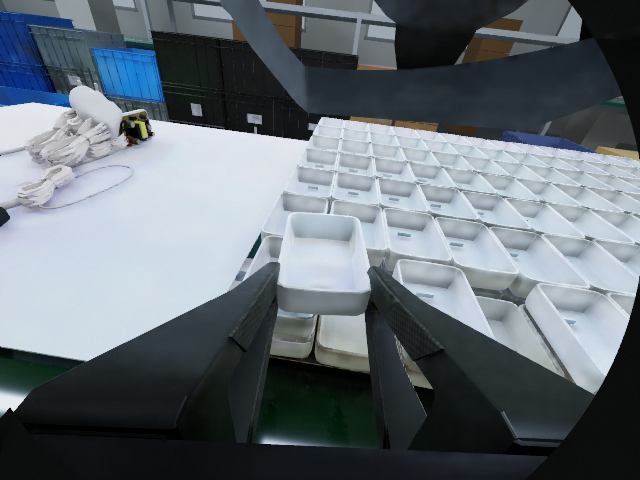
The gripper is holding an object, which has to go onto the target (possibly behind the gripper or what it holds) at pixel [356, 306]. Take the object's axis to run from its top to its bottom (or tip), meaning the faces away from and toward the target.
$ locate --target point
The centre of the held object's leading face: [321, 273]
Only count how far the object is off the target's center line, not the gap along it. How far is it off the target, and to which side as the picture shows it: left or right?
21.4 mm to the left
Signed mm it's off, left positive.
21.4 mm
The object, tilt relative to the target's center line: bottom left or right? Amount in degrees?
right, 1°
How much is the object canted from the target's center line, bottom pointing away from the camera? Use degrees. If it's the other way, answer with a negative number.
-1
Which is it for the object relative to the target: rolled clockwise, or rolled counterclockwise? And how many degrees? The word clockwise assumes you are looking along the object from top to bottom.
counterclockwise, 6°
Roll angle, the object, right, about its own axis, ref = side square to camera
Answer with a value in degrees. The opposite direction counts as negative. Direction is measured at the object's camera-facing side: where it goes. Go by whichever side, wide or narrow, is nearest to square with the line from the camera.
4
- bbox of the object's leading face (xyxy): [279, 239, 361, 319]
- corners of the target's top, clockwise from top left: [326, 265], [386, 275], [398, 362], [313, 348]
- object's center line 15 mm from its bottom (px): [323, 249]
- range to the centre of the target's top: 15.6 cm
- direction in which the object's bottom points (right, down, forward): [-0.08, 0.82, 0.57]
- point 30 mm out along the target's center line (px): [367, 265]
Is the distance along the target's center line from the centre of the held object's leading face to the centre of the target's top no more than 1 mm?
no
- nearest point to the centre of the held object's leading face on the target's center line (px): [364, 276]
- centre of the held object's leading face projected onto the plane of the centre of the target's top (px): [317, 303]
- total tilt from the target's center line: 1°
